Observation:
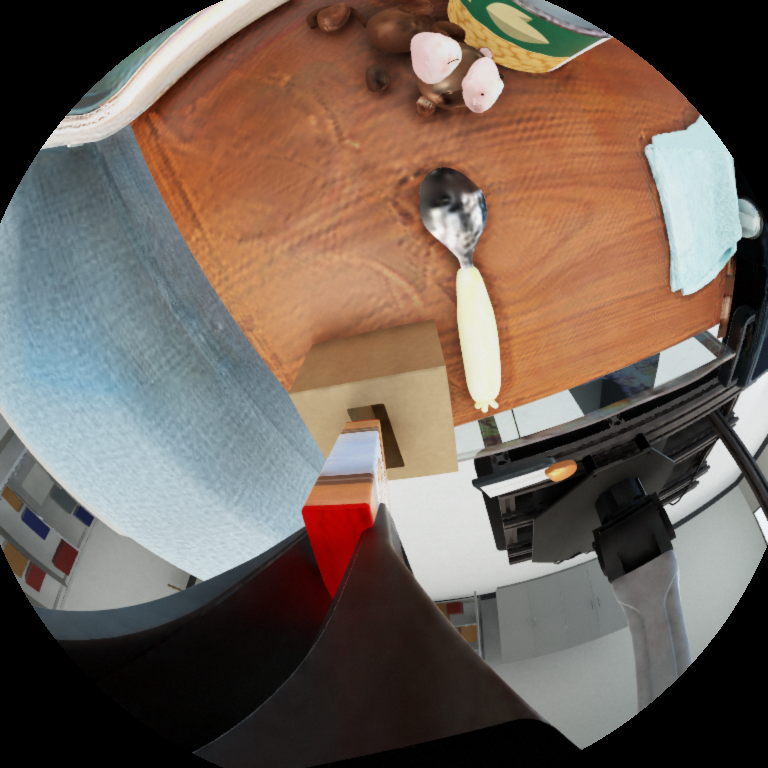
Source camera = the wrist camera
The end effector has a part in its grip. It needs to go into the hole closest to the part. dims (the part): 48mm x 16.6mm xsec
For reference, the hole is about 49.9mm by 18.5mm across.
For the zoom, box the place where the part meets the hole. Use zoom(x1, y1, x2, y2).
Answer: zoom(250, 380, 550, 680)
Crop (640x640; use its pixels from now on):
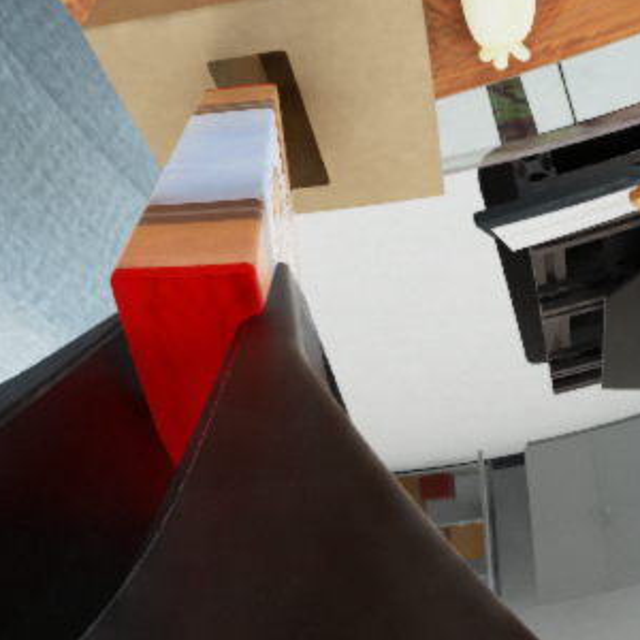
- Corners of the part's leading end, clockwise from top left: (202, 89), (276, 81), (300, 265), (234, 270)
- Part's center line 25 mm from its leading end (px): (245, 236)
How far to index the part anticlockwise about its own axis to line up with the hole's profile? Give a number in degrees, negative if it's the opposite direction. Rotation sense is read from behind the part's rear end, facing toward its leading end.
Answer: 7
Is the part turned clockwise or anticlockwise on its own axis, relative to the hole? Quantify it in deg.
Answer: Clockwise, 7°
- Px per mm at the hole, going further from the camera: 2.7
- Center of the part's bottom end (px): (253, 183)
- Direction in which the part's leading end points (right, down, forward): [0.02, -0.15, 0.99]
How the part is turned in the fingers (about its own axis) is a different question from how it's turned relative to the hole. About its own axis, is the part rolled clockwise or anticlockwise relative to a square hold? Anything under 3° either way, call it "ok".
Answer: Clockwise
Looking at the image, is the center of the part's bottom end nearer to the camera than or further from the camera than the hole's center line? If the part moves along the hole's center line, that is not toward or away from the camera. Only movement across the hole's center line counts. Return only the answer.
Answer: Further
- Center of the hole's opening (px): (274, 130)
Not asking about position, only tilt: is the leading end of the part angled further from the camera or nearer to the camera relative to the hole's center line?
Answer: Further
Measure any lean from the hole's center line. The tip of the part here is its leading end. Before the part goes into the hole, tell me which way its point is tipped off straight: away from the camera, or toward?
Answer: Away
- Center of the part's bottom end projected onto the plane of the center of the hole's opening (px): (258, 137)
